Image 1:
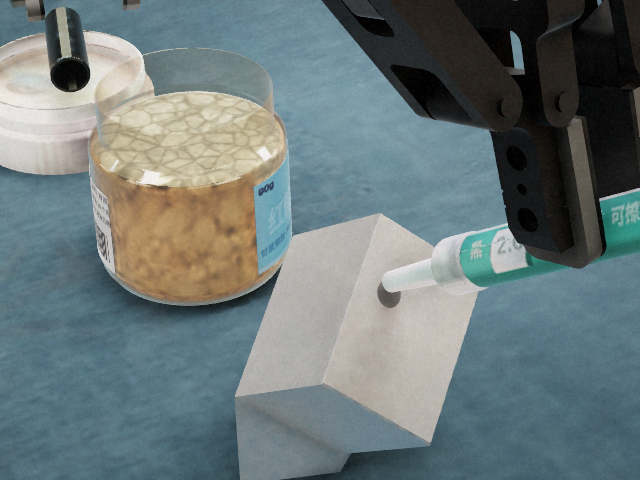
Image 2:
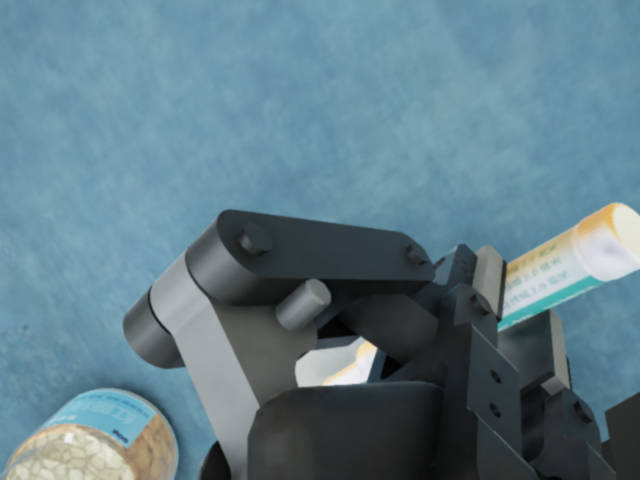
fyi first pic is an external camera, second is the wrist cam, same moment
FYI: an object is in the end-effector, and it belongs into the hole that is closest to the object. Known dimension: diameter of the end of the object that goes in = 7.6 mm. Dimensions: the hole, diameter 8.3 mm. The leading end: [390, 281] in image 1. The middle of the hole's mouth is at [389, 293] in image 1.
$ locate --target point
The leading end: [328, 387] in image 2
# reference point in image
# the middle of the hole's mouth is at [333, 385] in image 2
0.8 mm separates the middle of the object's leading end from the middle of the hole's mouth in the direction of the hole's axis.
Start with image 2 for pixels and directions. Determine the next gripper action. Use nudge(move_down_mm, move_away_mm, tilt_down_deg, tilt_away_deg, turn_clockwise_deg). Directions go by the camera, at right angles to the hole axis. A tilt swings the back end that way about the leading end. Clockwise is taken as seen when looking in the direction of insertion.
nudge(0.4, 3.2, -2, 1, 0)
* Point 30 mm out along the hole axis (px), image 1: [455, 280]
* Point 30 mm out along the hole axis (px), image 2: [380, 359]
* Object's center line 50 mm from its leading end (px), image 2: [411, 345]
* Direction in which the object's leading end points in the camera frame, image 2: [-0.51, 0.43, 0.74]
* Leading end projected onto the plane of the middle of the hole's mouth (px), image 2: [327, 388]
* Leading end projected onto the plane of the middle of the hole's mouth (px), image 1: [388, 282]
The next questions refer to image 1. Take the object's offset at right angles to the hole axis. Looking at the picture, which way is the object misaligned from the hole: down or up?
Up
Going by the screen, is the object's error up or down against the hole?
The error is up on the screen.
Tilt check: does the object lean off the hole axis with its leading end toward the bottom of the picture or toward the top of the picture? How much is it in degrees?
Down, 1°
